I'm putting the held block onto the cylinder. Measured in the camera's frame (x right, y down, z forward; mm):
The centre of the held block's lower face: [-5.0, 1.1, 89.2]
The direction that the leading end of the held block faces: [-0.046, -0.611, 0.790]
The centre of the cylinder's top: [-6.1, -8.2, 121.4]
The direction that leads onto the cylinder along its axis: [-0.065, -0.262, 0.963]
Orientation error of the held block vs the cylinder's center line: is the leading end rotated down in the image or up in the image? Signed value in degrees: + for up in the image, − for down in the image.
22

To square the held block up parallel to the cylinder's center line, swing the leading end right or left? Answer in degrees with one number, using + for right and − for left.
-1

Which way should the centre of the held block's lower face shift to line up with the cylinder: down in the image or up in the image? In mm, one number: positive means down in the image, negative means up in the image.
-1

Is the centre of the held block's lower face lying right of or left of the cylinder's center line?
Left
